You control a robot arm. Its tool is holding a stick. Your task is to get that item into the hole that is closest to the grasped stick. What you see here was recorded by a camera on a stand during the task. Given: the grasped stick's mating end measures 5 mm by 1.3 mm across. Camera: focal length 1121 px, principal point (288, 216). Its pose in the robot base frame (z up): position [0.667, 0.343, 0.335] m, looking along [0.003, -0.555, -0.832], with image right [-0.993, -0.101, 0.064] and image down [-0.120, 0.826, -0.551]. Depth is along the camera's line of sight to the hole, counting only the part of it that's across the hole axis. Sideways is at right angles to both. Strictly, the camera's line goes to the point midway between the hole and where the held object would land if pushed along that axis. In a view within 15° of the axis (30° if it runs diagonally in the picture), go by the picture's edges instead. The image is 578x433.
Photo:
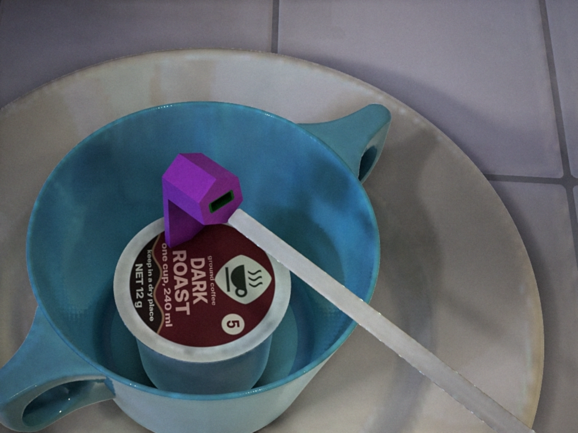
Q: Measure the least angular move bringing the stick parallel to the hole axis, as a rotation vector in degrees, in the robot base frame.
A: [1, 1, 2]

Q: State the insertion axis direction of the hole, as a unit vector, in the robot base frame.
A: [0.69, -0.64, -0.33]

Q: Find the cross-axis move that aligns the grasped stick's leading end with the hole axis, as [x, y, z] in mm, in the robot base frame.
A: [1.7, -0.2, 3.9]

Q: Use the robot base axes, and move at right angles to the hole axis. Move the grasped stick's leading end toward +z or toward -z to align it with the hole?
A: +z

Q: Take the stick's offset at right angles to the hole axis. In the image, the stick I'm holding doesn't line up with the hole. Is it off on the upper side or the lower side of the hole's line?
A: lower

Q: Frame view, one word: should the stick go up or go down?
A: up

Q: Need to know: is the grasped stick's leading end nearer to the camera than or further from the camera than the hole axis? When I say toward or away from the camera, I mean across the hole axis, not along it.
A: Further

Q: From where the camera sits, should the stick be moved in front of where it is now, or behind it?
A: in front

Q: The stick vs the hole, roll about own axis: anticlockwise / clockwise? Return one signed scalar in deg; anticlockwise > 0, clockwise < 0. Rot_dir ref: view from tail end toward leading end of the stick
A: +27

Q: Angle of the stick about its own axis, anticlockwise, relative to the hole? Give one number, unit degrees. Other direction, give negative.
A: +27

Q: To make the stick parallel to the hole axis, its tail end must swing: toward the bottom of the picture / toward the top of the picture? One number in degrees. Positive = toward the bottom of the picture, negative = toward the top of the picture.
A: -2

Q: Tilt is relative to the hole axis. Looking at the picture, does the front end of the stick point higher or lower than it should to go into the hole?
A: higher

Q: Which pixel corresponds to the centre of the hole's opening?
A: (221, 201)

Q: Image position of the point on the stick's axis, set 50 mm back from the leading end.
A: (361, 315)

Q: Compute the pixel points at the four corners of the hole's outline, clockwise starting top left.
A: (210, 203), (230, 191), (232, 199), (212, 212)

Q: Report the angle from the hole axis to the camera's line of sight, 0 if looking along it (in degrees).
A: 47 degrees

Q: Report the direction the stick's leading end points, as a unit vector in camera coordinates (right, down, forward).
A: [-0.62, -0.46, 0.63]

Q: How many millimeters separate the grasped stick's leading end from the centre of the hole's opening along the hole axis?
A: 3 mm

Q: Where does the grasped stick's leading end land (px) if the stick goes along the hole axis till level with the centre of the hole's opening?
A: (227, 211)

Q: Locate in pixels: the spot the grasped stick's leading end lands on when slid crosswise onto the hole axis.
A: (227, 205)
